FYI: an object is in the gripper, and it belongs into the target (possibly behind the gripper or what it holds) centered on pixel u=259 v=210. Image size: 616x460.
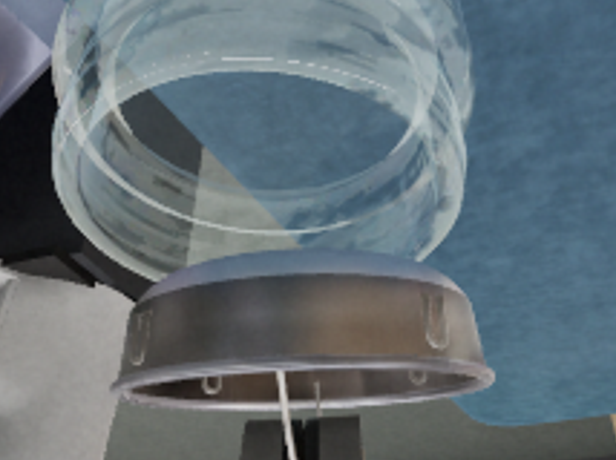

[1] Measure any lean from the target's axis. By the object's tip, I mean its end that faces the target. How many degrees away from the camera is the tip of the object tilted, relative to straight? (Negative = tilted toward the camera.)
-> -15.0°
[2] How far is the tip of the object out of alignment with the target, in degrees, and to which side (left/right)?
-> 3.6 degrees, left
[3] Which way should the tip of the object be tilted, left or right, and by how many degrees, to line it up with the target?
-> Right, 3.6 degrees
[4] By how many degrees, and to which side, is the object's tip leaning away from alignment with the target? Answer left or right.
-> 3.6 degrees, left
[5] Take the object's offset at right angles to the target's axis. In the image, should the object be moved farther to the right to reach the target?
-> No
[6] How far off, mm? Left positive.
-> -6.3 mm
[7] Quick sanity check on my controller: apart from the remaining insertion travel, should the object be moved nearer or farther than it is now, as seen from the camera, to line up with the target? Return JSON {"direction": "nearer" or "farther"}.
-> {"direction": "nearer"}
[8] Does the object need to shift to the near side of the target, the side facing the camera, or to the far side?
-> near
